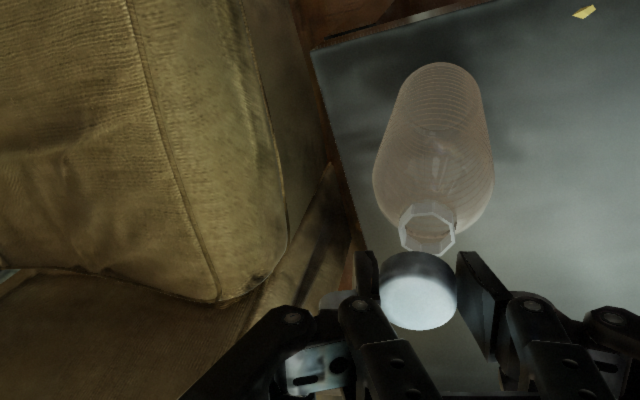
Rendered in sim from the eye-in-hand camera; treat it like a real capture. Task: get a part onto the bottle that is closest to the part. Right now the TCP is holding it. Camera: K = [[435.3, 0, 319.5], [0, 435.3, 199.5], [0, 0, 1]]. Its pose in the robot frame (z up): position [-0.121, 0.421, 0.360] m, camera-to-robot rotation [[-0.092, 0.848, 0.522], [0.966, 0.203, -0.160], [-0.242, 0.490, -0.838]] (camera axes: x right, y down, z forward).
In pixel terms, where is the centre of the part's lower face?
[415, 280]

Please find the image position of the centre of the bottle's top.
[426, 235]

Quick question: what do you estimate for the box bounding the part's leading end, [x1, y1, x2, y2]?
[377, 250, 456, 307]

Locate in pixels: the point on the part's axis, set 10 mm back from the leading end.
[414, 298]

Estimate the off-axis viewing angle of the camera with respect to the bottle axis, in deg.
34

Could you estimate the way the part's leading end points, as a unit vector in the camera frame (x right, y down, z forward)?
[0.23, -0.55, 0.80]

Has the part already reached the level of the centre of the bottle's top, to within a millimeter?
No

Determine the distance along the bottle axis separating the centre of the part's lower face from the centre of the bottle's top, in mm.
26

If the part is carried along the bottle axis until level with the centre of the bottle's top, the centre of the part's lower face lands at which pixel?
[419, 241]

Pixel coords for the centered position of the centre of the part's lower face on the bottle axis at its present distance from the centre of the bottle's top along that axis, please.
[423, 273]

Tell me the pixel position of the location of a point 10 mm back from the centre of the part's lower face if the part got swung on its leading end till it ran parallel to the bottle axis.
[414, 297]

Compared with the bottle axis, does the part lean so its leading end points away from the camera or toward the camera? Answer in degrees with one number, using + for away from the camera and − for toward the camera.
-4

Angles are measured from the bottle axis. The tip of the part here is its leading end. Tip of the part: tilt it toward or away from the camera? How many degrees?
Away, 4°

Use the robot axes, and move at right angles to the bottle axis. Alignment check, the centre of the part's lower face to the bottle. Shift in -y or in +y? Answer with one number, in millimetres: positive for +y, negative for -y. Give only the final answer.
+2

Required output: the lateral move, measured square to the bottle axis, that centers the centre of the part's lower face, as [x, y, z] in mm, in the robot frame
[-3.9, 2.2, 0.0]

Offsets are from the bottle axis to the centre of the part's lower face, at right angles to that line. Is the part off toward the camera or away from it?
away

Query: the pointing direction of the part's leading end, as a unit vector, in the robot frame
[-0.07, -0.02, -1.00]
